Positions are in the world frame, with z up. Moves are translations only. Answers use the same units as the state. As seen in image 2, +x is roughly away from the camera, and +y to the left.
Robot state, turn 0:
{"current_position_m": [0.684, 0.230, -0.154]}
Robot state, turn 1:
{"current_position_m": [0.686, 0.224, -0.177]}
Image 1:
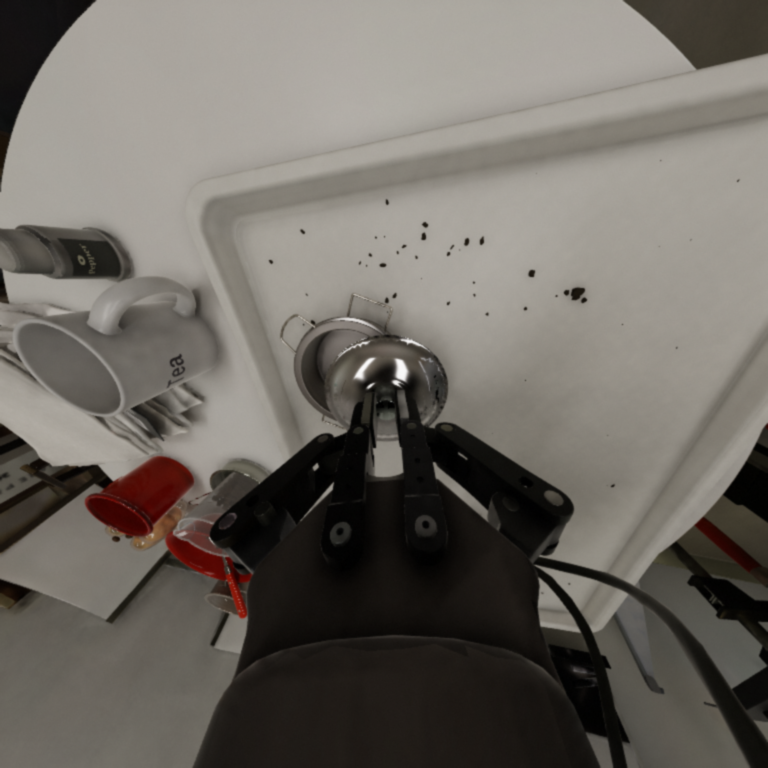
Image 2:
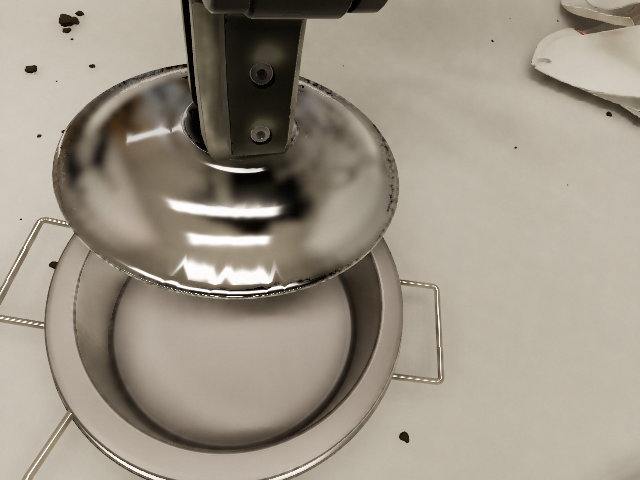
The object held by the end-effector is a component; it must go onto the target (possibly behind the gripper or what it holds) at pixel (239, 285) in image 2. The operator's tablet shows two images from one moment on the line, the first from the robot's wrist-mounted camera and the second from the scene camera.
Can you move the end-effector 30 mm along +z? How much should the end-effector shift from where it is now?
[0.000, 0.000, 0.030]

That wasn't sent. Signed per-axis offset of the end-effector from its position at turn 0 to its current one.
[0.002, -0.006, -0.023]

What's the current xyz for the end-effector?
[0.686, 0.224, -0.177]

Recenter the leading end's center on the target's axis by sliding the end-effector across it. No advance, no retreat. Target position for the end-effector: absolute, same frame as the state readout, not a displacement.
[0.651, 0.226, -0.177]
